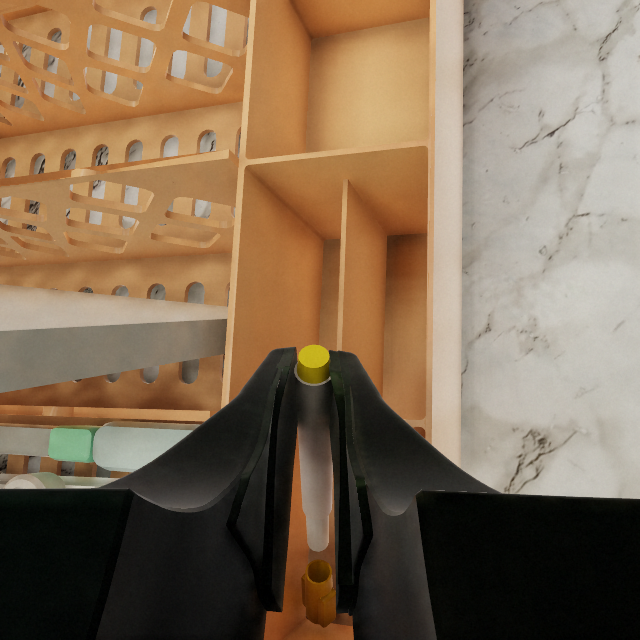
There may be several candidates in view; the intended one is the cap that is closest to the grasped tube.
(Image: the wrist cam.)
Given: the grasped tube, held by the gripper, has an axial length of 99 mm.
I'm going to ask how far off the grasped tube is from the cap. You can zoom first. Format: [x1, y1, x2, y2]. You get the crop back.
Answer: [250, 470, 390, 610]
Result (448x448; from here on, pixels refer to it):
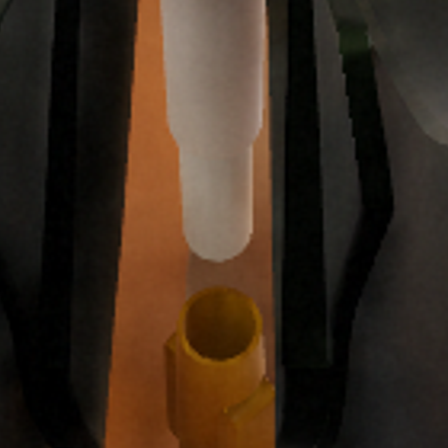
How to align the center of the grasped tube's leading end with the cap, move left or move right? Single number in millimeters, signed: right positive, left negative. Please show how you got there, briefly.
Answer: Leading end at (217,227), cap at (219,325)
Gap along the axis ≈ 14.2 mm
Pushed straight in, it lands at (218,298)
Its miss has a component of 1.2 px left
Scale that way ≈ 8.72 px/mm
Offset = 1.2 / 8.72 = 0.1 mm
Answer: 0.1
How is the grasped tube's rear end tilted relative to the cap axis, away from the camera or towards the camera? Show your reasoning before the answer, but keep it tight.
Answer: Leading end at (217,227)
30 mm back along its center line: (214,96)
If it were straight, that would be at (216,54)
The difference has a component of 39.5 px towards the camera
At about 8.3 px/mm, that's 39.5 / 8.3 = 4.8 mm
Its rear end leans asin(4.8 / 30) = 9° that way, so its leading end points away from the camera
Answer: Towards
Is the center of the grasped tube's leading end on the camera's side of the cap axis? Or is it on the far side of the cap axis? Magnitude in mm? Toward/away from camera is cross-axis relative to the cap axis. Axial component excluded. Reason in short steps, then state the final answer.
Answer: Leading end at (217,227), cap at (219,325)
Gap along the axis ≈ 14.2 mm
Pushed straight in, it lands at (218,298)
Its miss has a component of 26.9 px away from the camera
Scale that way ≈ 8.17 px/mm
Offset = 26.9 / 8.17 = 3.3 mm
Answer: 3.3 mm to the far side
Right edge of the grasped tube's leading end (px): (252,226)
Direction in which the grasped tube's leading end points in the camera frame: [0.01, 0.71, 0.71]
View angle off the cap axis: 30°
